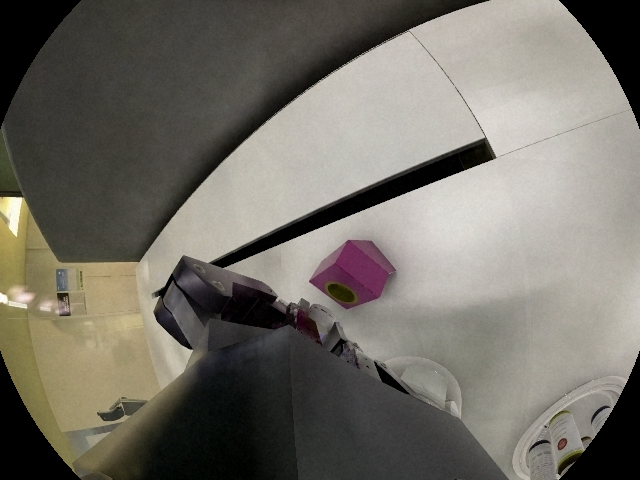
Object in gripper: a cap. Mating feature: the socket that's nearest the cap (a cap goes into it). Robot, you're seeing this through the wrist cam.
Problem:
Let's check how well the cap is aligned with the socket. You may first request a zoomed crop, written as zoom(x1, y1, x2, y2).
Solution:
zoom(280, 240, 380, 340)
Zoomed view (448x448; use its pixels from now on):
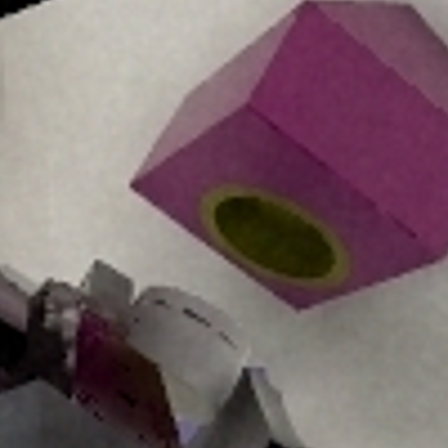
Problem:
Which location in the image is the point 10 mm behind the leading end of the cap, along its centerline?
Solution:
(165, 371)
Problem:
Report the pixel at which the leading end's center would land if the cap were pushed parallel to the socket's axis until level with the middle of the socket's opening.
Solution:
(245, 229)
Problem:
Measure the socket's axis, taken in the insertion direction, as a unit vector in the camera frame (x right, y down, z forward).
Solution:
[0.46, -0.66, 0.59]
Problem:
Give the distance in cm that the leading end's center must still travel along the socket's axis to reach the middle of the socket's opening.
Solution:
2.0 cm
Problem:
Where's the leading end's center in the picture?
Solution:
(193, 323)
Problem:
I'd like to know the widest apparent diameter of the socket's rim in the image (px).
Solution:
132
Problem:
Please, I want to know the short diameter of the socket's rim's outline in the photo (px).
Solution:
62
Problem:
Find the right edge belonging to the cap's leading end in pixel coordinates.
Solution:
(248, 352)
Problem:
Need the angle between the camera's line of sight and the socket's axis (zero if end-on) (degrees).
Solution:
62.2
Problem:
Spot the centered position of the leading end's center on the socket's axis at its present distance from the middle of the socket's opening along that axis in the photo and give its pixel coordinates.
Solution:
(222, 334)
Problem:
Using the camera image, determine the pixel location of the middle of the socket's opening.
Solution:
(273, 239)
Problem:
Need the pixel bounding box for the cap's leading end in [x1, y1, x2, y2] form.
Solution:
[139, 284, 250, 358]
